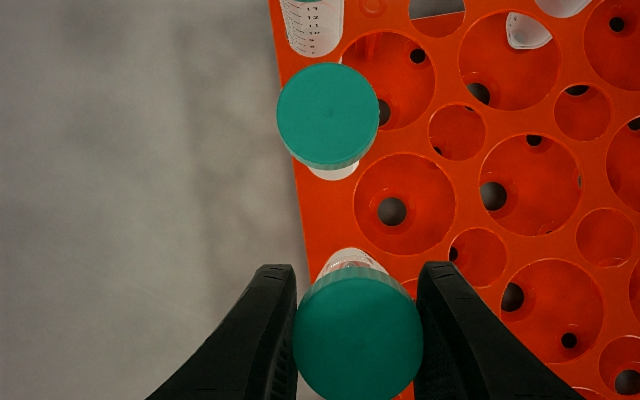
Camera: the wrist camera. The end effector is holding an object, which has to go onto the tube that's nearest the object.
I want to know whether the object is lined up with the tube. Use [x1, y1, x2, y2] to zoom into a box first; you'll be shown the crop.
[250, 170, 470, 390]
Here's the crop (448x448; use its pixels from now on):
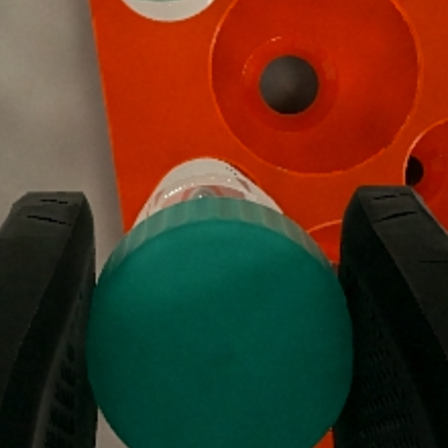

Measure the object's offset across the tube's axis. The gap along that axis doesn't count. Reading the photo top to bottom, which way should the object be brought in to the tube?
Toward the top

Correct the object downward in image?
No

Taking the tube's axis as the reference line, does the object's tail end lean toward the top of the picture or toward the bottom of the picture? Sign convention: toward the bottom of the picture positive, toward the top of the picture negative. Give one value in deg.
+6.6
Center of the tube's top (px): (211, 258)
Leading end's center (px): (217, 321)
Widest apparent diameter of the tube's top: 172 px
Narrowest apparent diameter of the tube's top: 169 px
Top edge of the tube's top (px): (211, 172)
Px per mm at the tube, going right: 10.2
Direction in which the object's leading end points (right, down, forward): [0.03, -0.06, 1.00]

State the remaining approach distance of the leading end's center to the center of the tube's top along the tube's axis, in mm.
Unclear from nearly end-on: about 10 to 25 mm. A look from the side would help.
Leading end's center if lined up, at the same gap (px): (215, 277)
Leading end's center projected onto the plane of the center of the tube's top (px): (213, 297)
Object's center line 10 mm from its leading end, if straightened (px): (220, 338)
